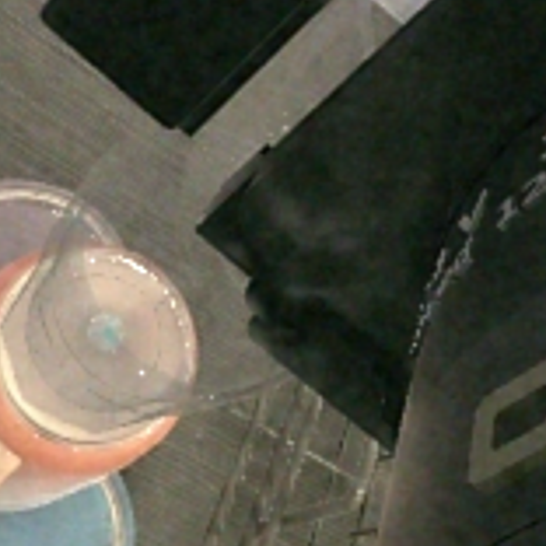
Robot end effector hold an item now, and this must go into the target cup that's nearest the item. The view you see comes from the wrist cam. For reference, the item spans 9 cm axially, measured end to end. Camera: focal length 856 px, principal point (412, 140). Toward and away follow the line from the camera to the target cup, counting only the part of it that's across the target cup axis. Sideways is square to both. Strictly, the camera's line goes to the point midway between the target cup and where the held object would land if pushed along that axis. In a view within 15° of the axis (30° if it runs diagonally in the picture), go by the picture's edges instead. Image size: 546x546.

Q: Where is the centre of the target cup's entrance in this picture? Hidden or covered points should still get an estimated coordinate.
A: (217, 252)
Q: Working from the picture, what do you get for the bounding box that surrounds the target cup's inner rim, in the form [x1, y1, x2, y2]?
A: [83, 132, 329, 386]
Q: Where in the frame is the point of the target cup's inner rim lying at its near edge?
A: (108, 324)
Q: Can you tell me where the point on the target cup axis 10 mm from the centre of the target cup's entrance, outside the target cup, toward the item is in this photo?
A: (234, 240)
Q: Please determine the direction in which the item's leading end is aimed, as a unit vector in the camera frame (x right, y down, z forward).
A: [-0.62, 0.39, 0.68]
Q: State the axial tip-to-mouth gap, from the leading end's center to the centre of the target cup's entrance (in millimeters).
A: 32
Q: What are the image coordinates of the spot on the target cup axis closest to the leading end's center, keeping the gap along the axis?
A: (274, 210)
